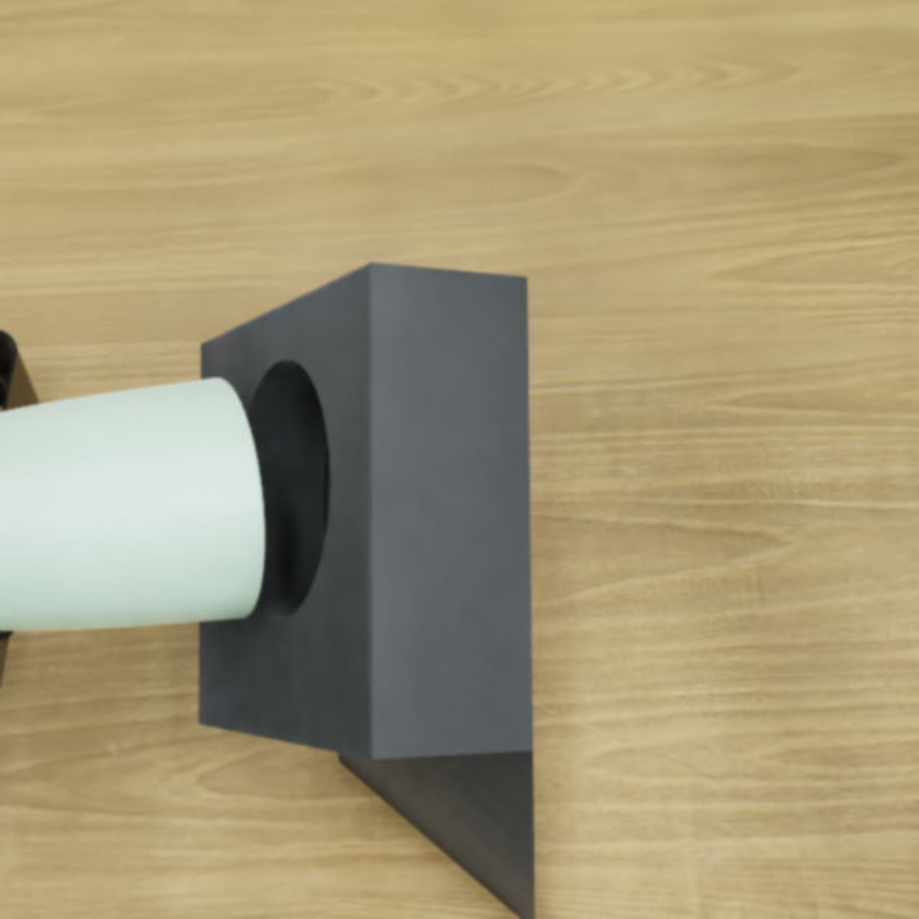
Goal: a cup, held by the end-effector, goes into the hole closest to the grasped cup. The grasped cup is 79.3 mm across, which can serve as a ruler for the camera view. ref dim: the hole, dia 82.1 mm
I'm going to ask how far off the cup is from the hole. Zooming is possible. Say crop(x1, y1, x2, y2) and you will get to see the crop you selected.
crop(0, 260, 570, 830)
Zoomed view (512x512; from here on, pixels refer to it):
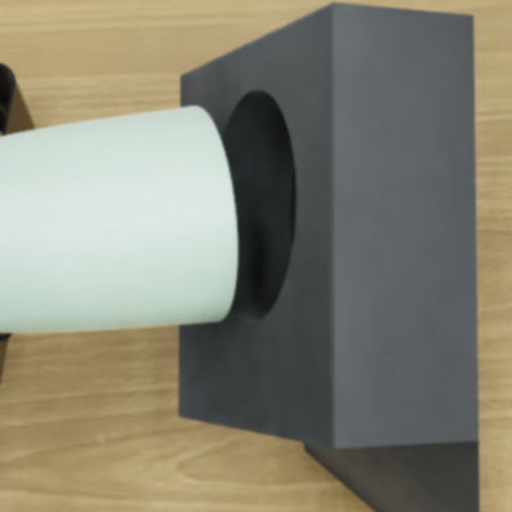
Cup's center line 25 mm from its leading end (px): [137, 220]

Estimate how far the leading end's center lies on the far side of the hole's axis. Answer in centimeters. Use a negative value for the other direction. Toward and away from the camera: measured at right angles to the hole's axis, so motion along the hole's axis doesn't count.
2.46

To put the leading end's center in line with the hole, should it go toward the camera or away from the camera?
Toward

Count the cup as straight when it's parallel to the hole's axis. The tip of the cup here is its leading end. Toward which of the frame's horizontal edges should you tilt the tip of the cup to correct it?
Toward the bottom edge

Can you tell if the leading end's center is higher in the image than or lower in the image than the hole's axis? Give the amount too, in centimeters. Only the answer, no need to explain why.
0.31 cm lower
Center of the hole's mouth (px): [251, 205]
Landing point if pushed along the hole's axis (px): [228, 213]
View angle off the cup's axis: 75.3 degrees

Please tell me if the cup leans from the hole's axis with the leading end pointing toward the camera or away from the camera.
Toward

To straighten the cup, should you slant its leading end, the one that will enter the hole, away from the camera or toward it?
away
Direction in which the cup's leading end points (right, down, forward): [0.92, -0.10, 0.39]
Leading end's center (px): [206, 213]
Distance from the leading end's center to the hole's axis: 2.48 cm
